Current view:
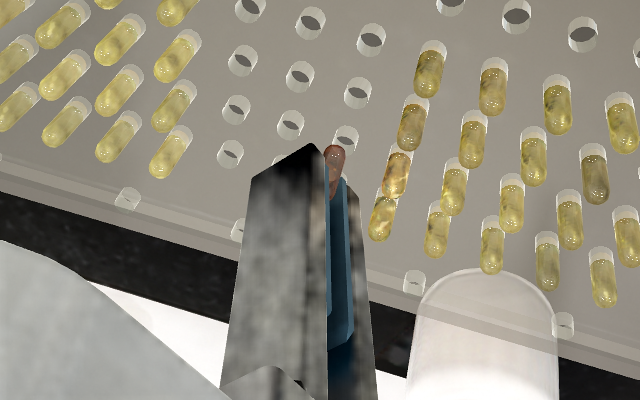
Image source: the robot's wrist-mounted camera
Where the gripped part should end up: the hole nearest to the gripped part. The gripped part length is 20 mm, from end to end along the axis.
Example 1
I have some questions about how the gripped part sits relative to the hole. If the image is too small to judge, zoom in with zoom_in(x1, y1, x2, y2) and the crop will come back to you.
zoom_in(270, 90, 370, 190)
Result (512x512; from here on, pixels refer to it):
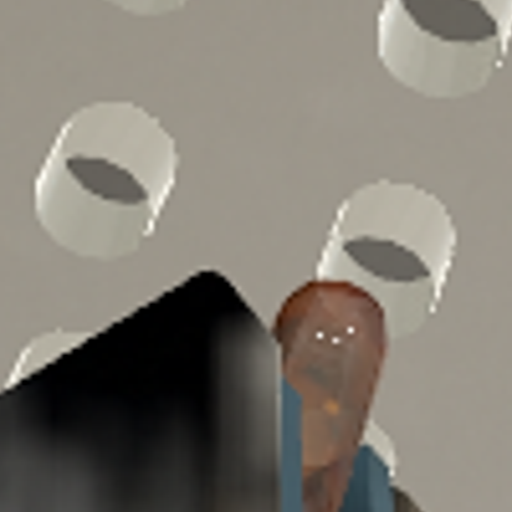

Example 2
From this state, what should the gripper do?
Swing the gripped part's back end 8.7° nearer to the camera, pivoting on its leading end. Move the gripped part 1.5 mm to the right. Then slide it straight in.
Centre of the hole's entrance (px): (376, 288)
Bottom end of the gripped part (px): (342, 296)
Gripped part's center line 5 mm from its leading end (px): (322, 362)
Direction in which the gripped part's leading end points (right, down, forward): [0.22, -0.72, 0.66]
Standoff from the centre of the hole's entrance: 1.8 mm
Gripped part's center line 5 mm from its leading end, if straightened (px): (322, 350)
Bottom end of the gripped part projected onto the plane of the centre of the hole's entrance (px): (349, 278)
